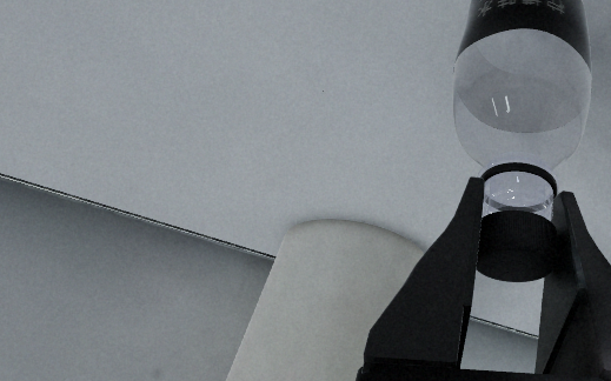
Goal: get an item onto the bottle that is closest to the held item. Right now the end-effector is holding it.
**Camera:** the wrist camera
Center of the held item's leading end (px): (515, 232)
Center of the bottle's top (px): (516, 222)
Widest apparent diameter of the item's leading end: 82 px
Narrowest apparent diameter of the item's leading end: 41 px
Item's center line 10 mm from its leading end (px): (514, 256)
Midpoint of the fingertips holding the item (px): (513, 211)
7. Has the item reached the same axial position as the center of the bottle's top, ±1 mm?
No
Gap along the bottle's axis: 5 mm
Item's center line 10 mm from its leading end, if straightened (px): (514, 256)
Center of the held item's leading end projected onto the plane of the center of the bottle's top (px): (516, 219)
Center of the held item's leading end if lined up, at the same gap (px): (515, 234)
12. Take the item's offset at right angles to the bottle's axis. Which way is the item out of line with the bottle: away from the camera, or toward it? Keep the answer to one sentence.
It is out of line toward the camera.
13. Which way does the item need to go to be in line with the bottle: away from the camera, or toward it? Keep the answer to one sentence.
It needs to go away from the camera.
